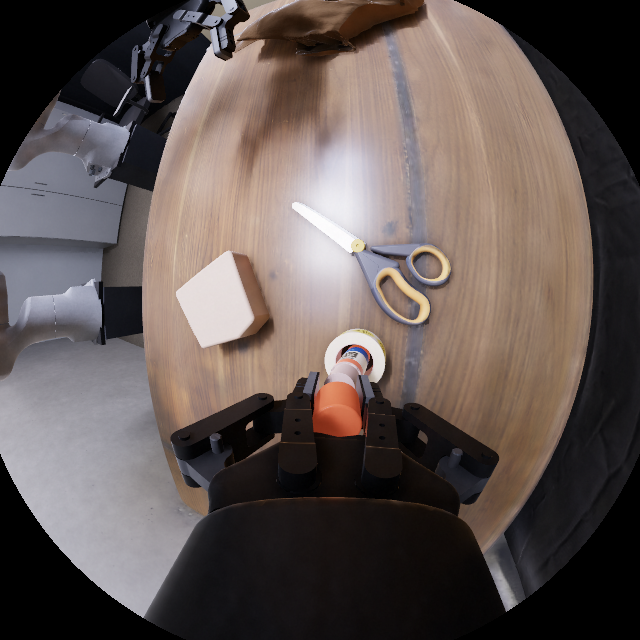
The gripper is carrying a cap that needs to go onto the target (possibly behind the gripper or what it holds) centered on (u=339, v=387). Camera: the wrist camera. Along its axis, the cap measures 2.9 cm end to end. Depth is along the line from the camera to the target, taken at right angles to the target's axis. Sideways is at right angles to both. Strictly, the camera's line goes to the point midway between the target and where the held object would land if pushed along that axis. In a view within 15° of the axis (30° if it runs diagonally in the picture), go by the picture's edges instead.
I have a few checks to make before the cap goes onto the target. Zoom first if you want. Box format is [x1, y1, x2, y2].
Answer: [280, 350, 390, 460]
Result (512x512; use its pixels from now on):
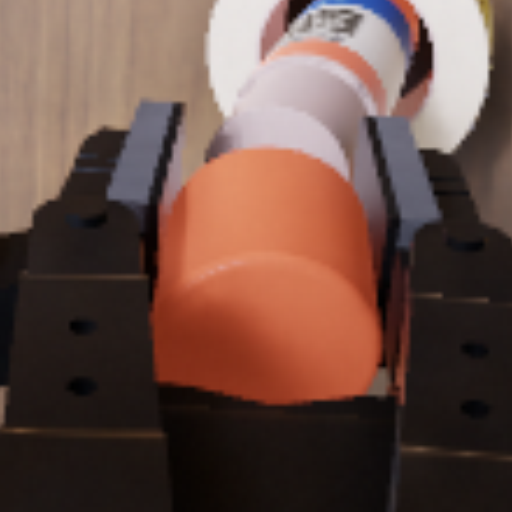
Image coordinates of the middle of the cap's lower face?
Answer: (267, 235)
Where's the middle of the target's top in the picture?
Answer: (275, 176)
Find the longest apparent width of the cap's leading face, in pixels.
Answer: 200 px
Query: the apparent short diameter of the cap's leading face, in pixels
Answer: 170 px
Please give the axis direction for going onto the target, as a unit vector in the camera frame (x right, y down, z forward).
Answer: [0.29, -0.10, 0.95]
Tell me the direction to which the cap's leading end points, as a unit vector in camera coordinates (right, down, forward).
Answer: [0.08, -0.17, 0.98]
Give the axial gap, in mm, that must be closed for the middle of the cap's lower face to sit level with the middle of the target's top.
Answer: 27.6 mm
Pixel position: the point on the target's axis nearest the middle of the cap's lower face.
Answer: (230, 249)
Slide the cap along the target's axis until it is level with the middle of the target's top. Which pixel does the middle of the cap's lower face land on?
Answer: (307, 163)
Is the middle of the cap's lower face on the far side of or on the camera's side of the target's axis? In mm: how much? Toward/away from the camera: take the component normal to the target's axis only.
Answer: camera's side, 4.7 mm
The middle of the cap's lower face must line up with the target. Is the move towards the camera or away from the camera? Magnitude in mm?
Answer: away, 4.7 mm
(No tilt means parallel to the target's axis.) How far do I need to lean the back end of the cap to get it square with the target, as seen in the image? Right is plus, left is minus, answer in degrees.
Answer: -13.1°
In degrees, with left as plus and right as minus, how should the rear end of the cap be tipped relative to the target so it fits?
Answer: +13.1°
